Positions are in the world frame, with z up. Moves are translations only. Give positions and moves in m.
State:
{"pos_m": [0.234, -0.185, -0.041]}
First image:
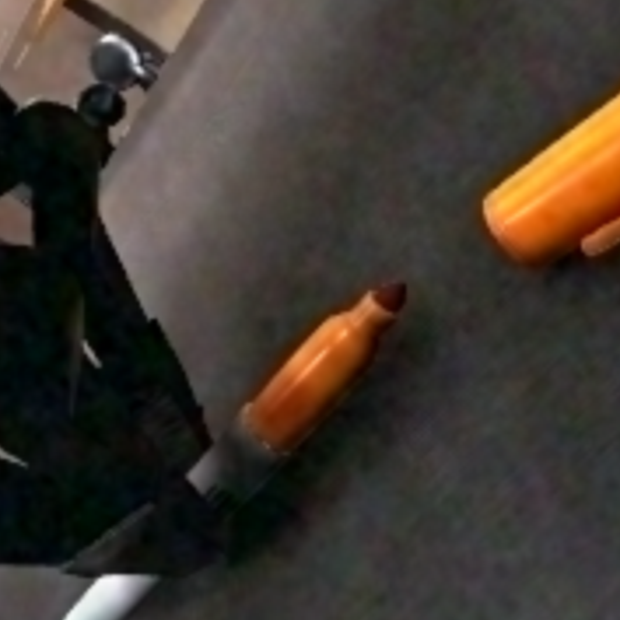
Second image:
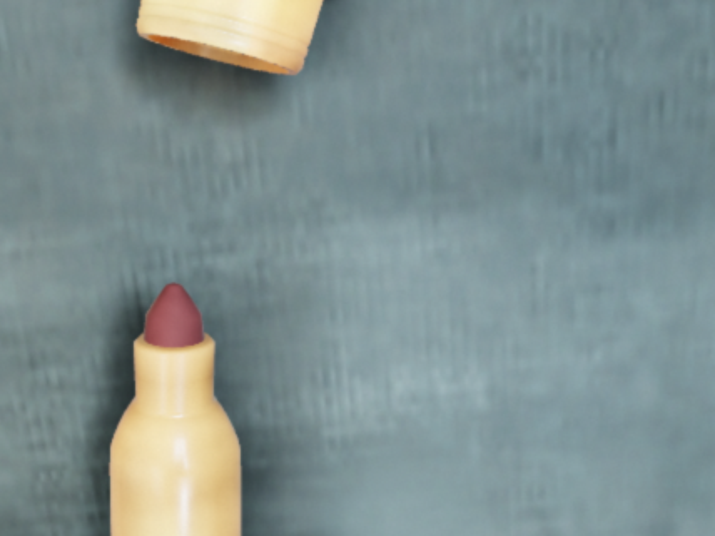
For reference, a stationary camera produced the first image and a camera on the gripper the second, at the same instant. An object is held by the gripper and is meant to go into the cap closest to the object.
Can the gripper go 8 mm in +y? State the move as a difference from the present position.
[0.000, 0.008, 0.000]
